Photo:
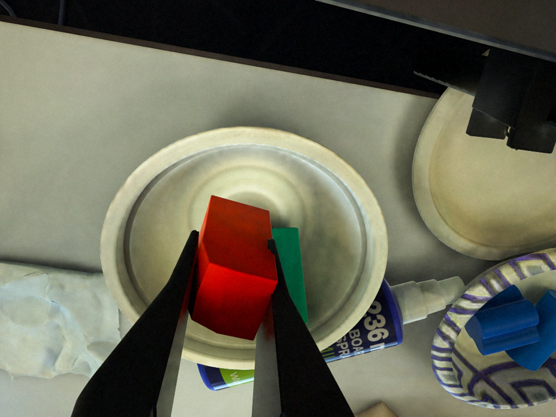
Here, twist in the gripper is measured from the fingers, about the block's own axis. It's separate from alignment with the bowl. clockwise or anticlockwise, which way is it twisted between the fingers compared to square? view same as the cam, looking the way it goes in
clockwise
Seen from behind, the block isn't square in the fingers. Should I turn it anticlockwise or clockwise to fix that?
anticlockwise
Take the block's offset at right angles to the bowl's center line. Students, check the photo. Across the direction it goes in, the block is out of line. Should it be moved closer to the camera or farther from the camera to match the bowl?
Farther
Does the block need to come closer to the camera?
No.
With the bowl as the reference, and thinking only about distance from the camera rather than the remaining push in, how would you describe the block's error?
Closer to the camera than the target
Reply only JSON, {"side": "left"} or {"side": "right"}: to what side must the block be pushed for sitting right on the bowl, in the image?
{"side": "right"}
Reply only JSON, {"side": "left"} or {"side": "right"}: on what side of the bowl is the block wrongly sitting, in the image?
{"side": "left"}
